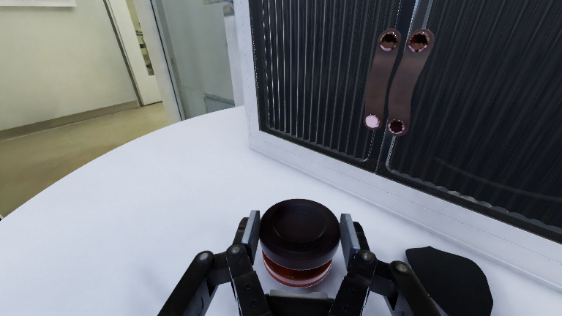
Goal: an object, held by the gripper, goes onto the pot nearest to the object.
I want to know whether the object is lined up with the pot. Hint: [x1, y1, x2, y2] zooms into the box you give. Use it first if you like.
[230, 166, 380, 316]
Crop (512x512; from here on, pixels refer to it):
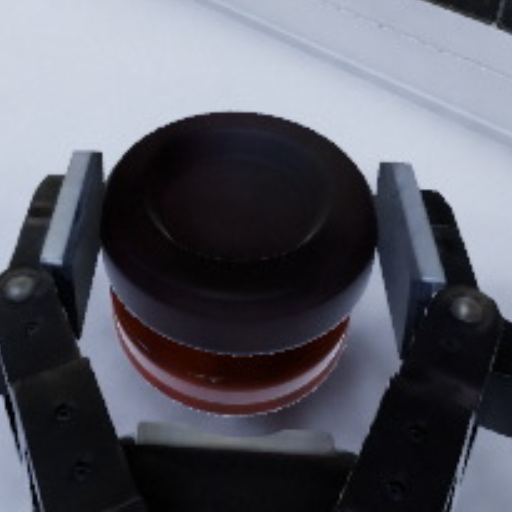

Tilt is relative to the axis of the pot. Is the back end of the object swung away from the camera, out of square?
Yes

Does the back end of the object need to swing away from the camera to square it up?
No

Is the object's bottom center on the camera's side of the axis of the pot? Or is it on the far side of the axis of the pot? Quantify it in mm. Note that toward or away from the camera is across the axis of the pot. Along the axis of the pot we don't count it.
7 mm to the camera's side

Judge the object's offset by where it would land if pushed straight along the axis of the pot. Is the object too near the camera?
Yes

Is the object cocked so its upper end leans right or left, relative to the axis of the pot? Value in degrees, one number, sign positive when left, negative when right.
+1

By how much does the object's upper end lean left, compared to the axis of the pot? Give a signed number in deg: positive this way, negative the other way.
+1
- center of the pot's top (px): (230, 266)
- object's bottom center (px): (235, 240)
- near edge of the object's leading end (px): (232, 359)
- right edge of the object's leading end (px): (371, 246)
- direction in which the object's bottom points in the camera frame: [0.03, 0.89, 0.45]
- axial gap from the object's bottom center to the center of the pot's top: 19 mm
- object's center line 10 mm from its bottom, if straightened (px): (236, 212)
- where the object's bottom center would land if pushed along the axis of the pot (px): (234, 288)
